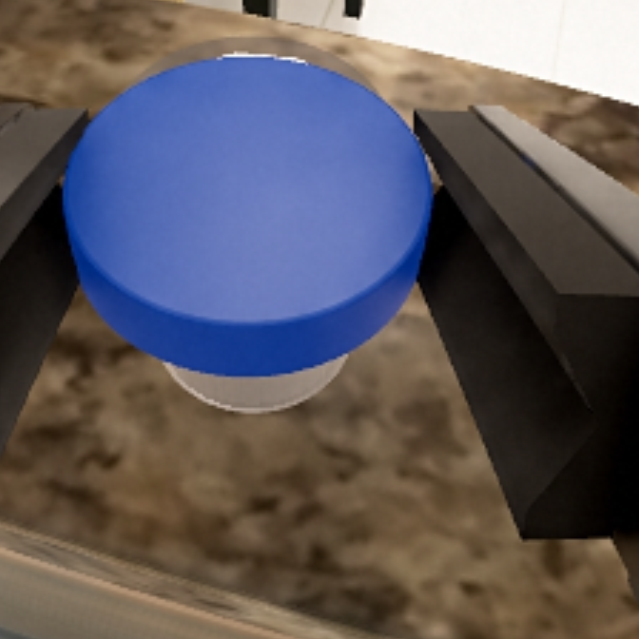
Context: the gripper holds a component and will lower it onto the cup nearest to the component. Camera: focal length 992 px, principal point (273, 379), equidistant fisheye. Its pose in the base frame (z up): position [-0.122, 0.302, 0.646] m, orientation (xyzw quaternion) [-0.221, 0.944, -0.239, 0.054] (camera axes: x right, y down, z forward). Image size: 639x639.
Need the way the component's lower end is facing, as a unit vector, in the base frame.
[-0.01, 0.05, -1.00]
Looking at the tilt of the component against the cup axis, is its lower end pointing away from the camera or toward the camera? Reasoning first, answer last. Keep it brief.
Lower end at (247, 227)
10 mm back along its center line: (247, 174)
If it were straight, that would be at (246, 177)
The difference has a component of 3.2 px away from the camera
At about 6.25 px/mm, that's 3.2 / 6.25 = 0.5 mm
Its top leans asin(0.5 / 10) = 3° that way, so its lower end points toward the camera
Answer: toward
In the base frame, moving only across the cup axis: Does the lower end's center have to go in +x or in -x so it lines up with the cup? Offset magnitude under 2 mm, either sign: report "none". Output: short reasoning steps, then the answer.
Move right ≈ 0.6 mm, along [-0.88, -0.47, 0.00]
Move away from the camera ≈ 23.6 mm, along [0.47, -0.88, 0.00]
x: 0.6 × -0.88 + 23.6 × 0.47 = 10.6 mm
Answer: +x
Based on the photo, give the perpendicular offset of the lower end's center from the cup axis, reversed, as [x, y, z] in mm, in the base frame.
[10.7, -21.1, 0.0]
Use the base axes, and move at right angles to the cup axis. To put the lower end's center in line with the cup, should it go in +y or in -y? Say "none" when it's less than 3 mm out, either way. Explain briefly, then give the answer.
Move right ≈ 0.6 mm, along [-0.88, -0.47, 0.00]
Move away from the camera ≈ 23.6 mm, along [0.47, -0.88, 0.00]
y: 0.6 × -0.47 + 23.6 × -0.88 = -21.0 mm
Answer: -y
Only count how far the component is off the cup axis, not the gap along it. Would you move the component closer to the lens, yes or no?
No
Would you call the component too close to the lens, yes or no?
Yes
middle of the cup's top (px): (249, 139)
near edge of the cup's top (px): (252, 243)
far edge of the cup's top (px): (247, 51)
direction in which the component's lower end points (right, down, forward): [-0.02, 0.52, 0.85]
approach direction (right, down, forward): [0.00, 0.47, 0.88]
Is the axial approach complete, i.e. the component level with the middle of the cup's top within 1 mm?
no
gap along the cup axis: 9.1 mm
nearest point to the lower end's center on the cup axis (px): (248, 97)
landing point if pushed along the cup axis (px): (248, 267)
